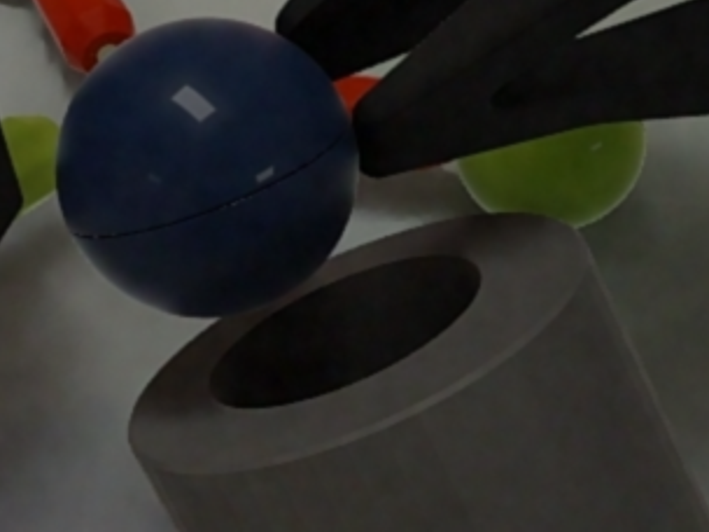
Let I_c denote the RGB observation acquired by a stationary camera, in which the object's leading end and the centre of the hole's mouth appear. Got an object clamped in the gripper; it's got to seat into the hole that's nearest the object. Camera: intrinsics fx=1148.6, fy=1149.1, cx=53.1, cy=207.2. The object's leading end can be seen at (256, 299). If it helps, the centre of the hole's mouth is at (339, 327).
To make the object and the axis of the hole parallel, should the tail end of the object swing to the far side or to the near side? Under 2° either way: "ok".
Far side

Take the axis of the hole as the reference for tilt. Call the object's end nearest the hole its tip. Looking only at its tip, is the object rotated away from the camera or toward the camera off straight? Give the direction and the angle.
Away from the camera, 4°

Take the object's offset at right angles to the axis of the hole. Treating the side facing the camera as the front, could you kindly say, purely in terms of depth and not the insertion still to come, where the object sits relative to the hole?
In front of it

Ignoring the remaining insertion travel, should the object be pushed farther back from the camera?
Yes.
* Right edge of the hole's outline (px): (474, 263)
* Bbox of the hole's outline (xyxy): [209, 255, 481, 408]
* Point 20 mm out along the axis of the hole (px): (267, 184)
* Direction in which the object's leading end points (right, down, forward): [0.39, 0.89, 0.23]
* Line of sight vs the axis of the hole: 70°
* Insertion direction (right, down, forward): [0.47, 0.87, 0.14]
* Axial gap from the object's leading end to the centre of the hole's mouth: 8.7 mm
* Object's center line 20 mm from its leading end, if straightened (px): (180, 152)
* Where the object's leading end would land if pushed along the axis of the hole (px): (288, 361)
